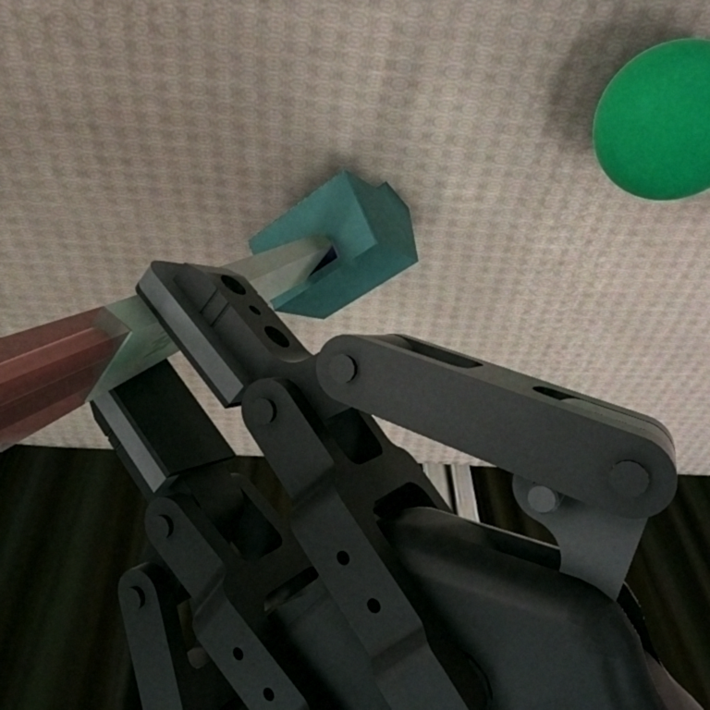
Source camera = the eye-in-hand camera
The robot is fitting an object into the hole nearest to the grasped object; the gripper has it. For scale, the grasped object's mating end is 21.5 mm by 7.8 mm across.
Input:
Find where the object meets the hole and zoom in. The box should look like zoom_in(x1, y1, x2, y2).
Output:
zoom_in(160, 110, 400, 350)
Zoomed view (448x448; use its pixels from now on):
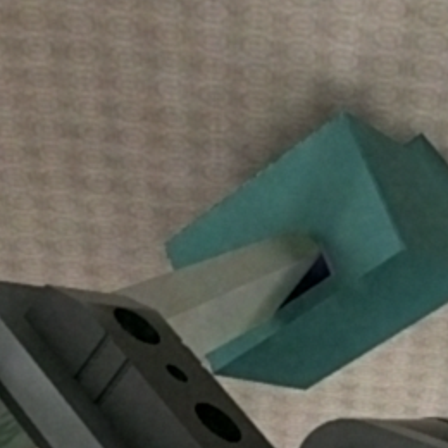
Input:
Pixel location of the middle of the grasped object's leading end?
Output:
[284, 274]
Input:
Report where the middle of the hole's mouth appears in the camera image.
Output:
[289, 283]
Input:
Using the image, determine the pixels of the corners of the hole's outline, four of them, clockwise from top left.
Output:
[249, 291], [318, 244], [331, 275], [261, 321]
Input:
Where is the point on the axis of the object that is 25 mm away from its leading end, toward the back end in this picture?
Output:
[252, 288]
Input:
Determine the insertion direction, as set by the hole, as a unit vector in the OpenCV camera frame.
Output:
[0.49, 0.04, 0.87]
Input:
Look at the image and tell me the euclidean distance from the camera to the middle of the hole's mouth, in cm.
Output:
27.4 cm
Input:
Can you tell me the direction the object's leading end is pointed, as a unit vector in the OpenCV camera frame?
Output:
[0.22, -0.28, 0.93]
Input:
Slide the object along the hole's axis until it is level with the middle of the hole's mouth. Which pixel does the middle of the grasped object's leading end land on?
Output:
[290, 276]
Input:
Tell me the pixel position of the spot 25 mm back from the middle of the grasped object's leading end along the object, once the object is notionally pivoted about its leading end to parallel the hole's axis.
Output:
[221, 253]
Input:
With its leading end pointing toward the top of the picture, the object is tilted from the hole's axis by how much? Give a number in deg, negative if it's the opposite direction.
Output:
+12
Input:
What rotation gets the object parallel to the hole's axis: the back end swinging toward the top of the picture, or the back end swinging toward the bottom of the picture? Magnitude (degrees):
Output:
12° up
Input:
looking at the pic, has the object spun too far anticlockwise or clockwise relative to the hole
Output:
anticlockwise
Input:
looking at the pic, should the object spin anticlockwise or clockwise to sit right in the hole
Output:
clockwise
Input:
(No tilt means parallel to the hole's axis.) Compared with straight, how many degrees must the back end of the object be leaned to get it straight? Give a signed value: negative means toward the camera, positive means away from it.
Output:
+22°
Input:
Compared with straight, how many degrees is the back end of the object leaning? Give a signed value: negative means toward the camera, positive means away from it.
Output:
-22°
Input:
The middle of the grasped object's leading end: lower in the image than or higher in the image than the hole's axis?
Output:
Higher
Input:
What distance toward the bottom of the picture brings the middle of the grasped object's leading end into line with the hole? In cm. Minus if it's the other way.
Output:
+0.18
